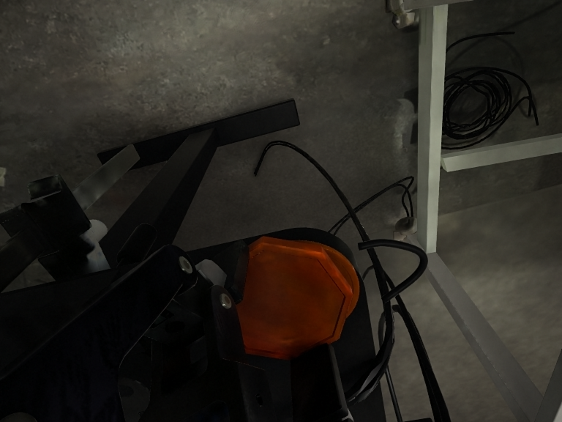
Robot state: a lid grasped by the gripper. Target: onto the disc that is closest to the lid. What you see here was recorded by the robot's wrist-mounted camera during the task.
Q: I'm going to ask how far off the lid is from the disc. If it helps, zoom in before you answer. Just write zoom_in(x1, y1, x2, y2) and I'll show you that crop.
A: zoom_in(100, 130, 380, 410)
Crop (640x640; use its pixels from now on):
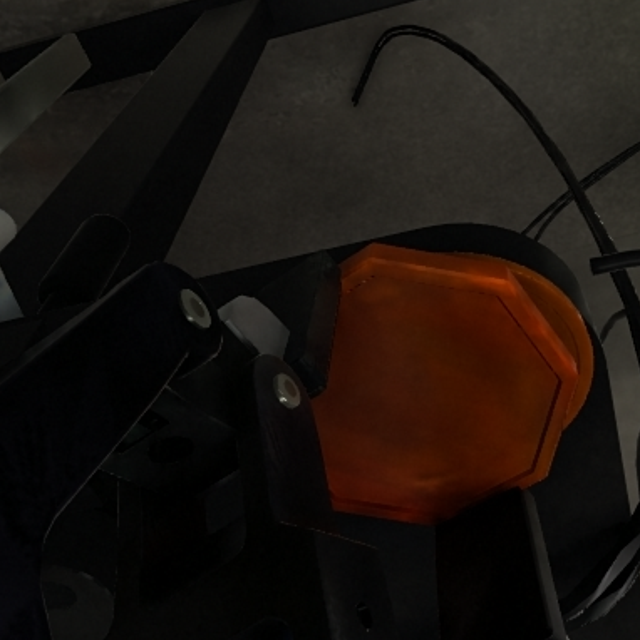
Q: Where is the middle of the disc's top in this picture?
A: [446, 380]
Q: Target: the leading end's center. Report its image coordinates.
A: [411, 383]
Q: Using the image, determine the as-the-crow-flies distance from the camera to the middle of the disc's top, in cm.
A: 16.7 cm
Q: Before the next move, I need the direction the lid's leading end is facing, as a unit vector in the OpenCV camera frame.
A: [0.03, -0.39, 0.92]
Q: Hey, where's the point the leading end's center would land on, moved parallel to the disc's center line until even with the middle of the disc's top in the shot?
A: [410, 355]
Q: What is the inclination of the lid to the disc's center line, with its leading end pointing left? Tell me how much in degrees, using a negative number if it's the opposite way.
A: -3
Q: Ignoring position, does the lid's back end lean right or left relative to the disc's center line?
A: left
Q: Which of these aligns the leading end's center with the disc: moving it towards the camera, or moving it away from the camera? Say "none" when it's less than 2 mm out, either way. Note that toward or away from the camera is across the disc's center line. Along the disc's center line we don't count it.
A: away
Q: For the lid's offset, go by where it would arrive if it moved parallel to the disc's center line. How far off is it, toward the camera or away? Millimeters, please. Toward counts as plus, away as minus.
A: +8.0 mm
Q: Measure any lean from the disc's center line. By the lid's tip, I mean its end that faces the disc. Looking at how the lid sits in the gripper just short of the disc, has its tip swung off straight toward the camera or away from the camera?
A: Its tip has swung 7° away from the camera.
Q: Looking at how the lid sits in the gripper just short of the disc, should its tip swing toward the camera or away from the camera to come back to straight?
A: Its tip should swing 7° toward the camera.
